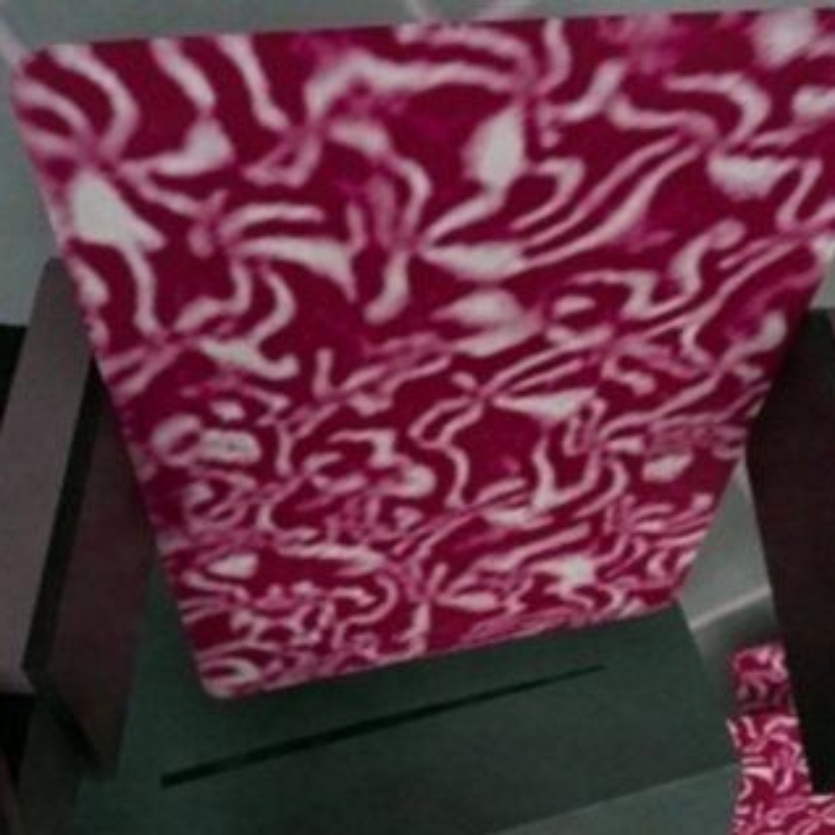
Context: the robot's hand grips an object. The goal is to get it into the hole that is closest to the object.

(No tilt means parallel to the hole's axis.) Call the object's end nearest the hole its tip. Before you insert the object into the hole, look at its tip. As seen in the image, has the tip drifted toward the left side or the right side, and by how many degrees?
The left side, 8 degrees
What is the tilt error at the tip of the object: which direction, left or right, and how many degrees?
Left, 8°
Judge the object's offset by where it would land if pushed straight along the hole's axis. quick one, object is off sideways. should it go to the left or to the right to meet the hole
to the left
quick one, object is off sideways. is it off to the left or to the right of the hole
to the right
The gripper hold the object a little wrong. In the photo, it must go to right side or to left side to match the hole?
Left side
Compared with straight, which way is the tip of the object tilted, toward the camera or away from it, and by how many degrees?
Away from the camera, 7°
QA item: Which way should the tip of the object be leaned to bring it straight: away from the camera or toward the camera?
The tip should be leaned 7° toward the camera.
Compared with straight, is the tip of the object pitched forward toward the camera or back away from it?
The tip is pitched back away from the camera.
